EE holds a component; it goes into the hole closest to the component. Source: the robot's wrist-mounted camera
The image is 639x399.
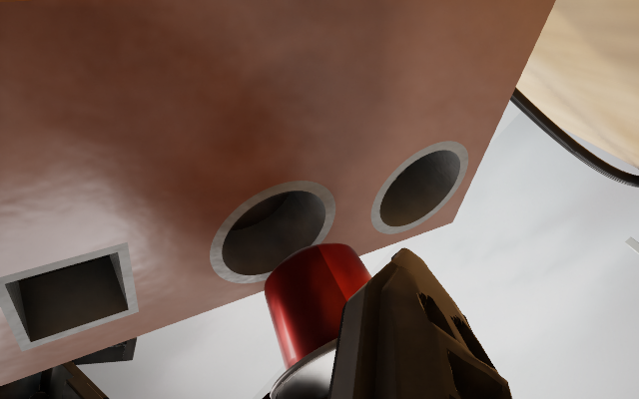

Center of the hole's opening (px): (276, 235)
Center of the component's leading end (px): (304, 258)
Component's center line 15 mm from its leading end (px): (328, 312)
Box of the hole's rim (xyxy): [221, 190, 325, 275]
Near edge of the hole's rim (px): (255, 204)
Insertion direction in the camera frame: [-0.49, -0.64, 0.59]
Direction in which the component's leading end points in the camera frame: [-0.39, -0.76, 0.52]
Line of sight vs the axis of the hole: 55 degrees
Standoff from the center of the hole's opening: 7.7 mm
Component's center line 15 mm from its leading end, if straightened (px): (335, 306)
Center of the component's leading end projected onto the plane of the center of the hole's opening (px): (289, 237)
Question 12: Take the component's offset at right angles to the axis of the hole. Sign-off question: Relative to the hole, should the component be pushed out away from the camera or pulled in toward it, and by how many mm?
In toward the camera, 3.9 mm
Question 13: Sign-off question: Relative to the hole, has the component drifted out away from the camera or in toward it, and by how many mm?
Out away from the camera, 3.9 mm
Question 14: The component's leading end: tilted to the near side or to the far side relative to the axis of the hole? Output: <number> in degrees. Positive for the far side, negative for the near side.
-5
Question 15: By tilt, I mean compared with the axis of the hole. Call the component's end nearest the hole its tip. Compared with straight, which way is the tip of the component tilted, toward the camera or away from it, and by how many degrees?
Toward the camera, 5°
